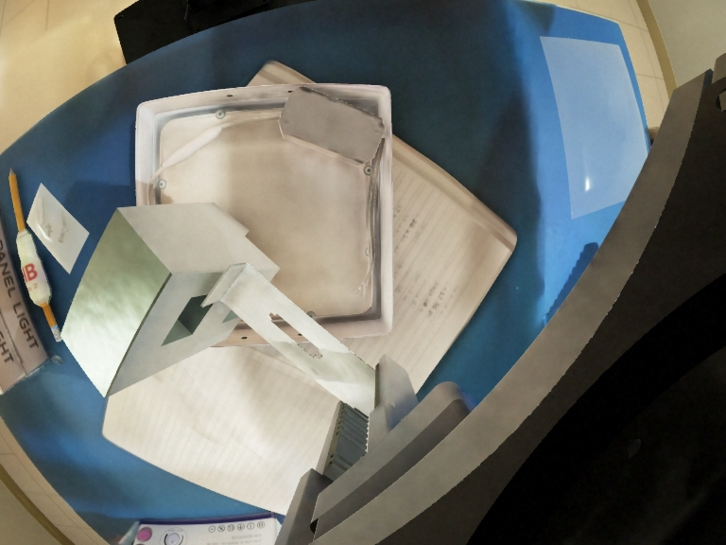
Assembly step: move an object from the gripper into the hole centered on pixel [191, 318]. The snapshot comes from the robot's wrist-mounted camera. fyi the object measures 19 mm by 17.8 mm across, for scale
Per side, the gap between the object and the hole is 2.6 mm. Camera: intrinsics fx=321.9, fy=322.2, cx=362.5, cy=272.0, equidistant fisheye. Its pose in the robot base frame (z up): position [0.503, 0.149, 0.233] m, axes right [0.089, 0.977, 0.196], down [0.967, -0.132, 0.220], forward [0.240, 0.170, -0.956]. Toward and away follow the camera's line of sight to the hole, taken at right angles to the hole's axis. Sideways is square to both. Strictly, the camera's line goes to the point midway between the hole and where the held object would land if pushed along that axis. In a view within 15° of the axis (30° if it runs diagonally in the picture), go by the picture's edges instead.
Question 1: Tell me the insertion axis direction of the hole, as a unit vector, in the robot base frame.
[-0.69, -0.66, -0.31]
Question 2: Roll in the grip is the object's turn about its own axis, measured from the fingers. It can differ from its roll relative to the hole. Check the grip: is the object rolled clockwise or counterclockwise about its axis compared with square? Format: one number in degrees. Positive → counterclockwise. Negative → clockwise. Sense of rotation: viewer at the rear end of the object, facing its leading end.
0
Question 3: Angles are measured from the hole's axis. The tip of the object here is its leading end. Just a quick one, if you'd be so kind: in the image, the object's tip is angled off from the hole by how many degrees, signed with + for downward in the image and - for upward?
+2°
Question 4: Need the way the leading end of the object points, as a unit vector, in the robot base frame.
[-0.71, -0.67, -0.23]
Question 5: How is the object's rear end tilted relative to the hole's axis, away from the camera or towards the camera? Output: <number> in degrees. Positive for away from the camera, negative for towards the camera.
5
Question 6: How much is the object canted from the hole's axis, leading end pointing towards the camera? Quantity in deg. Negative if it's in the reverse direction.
5
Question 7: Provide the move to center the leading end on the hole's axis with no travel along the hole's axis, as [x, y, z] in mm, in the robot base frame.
[12.9, -14.4, 1.9]
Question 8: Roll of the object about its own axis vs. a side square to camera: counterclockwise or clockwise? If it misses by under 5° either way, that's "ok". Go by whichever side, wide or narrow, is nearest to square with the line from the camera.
counterclockwise
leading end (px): (224, 283)
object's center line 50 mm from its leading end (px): (327, 371)
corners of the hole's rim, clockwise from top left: (191, 297), (221, 292), (192, 334), (160, 346)
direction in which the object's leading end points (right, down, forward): [-0.76, -0.65, -0.06]
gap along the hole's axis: 2.0 mm
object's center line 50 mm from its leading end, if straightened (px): (326, 374)
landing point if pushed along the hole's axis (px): (220, 279)
